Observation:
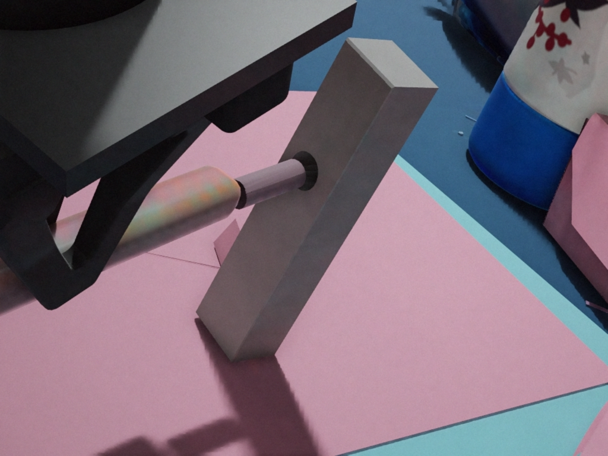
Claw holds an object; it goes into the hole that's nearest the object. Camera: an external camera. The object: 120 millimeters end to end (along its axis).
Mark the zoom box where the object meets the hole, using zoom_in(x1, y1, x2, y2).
zoom_in(220, 90, 370, 240)
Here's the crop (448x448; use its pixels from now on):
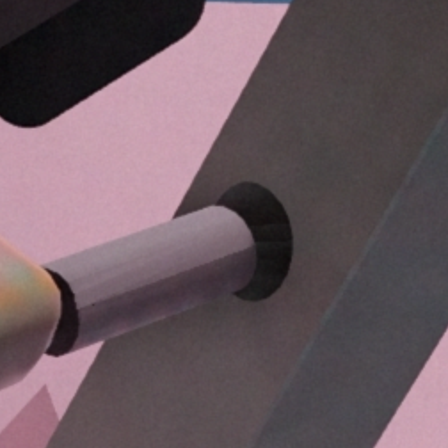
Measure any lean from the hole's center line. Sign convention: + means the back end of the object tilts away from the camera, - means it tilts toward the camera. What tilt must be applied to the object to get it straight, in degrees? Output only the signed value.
+6
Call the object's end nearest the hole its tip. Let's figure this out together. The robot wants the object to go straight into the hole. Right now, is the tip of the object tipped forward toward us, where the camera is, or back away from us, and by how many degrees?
Back away from us, 6 degrees.
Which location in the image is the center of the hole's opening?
[249, 241]
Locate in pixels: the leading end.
[223, 248]
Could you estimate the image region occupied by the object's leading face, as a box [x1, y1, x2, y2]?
[188, 205, 258, 291]
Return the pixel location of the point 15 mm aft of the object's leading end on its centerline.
[126, 287]
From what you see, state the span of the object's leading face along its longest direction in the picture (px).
89
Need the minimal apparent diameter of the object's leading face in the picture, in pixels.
66
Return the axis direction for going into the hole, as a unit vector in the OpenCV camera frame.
[0.72, -0.06, 0.70]
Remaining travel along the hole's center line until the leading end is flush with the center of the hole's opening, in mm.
4.0 mm
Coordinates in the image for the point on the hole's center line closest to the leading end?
[220, 243]
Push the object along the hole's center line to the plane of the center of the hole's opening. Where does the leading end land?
[252, 247]
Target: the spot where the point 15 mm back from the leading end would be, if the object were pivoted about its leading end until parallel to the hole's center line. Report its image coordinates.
[110, 253]
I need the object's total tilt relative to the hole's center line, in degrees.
14
